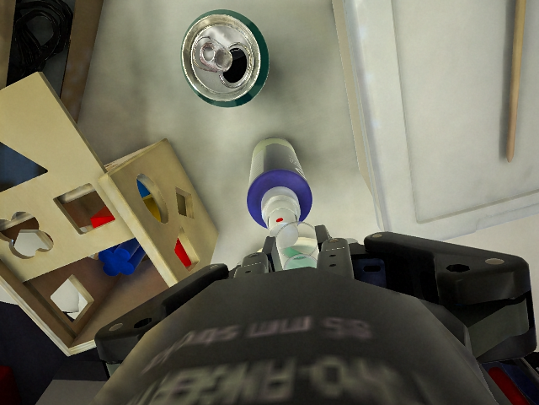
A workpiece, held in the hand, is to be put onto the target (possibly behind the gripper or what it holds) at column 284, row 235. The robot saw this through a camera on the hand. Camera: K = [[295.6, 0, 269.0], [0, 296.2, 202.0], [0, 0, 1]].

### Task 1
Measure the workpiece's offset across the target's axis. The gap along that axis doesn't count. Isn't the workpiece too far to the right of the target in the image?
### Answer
Yes
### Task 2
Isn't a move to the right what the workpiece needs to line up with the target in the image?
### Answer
No
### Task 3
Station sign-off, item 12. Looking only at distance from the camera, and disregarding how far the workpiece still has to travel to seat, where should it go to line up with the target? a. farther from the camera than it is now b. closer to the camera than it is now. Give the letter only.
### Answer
b
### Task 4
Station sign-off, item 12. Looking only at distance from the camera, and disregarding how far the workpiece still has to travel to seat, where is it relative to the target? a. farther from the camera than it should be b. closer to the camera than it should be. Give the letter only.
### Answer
a
